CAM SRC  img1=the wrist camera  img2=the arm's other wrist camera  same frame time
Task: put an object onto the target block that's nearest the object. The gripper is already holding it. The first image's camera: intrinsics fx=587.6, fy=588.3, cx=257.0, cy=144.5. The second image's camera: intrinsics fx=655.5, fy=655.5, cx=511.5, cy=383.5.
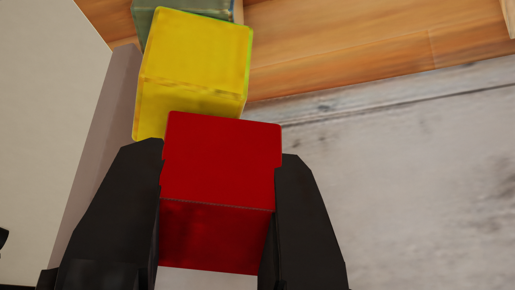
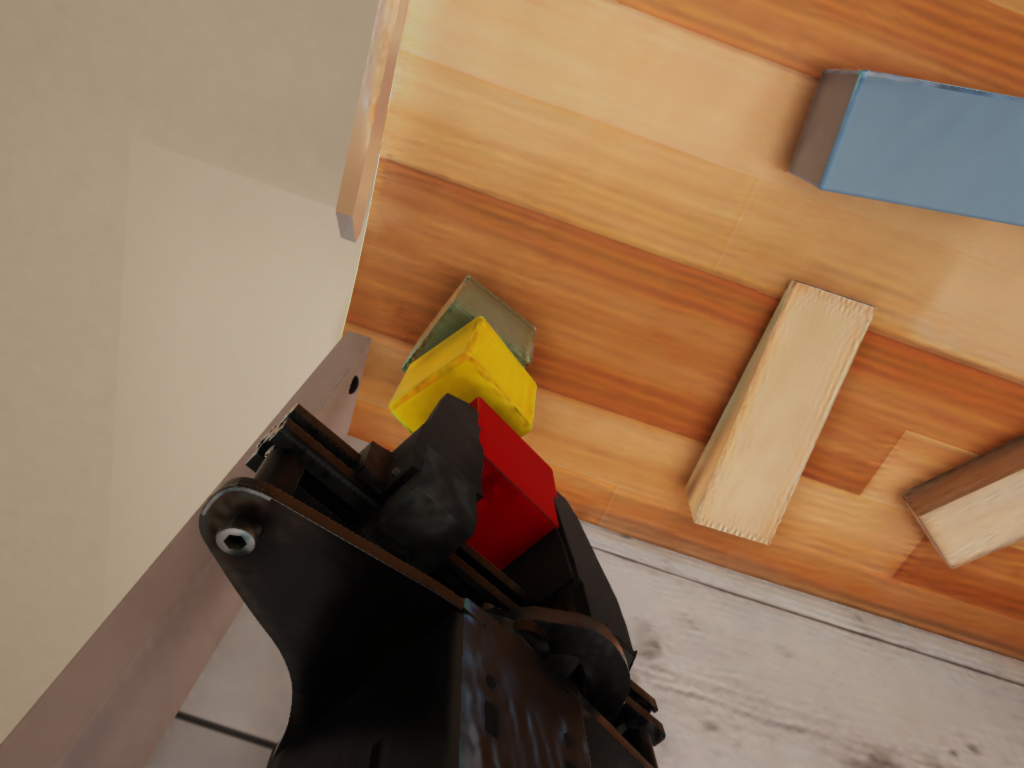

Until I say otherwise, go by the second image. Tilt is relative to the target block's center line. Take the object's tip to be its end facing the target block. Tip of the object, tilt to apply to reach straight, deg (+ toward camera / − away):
5°

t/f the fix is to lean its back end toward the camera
false

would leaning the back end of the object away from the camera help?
yes

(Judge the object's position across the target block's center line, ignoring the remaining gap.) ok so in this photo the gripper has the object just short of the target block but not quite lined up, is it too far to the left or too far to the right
too far to the right

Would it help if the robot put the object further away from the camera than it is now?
No

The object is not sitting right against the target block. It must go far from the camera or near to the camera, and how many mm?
Near to the camera, by 7.2 mm.

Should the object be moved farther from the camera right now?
No

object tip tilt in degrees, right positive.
-5

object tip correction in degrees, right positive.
5

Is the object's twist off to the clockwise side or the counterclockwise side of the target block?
counterclockwise

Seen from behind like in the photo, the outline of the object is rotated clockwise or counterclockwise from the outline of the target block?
counterclockwise

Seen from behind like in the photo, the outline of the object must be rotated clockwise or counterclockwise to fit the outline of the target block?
clockwise
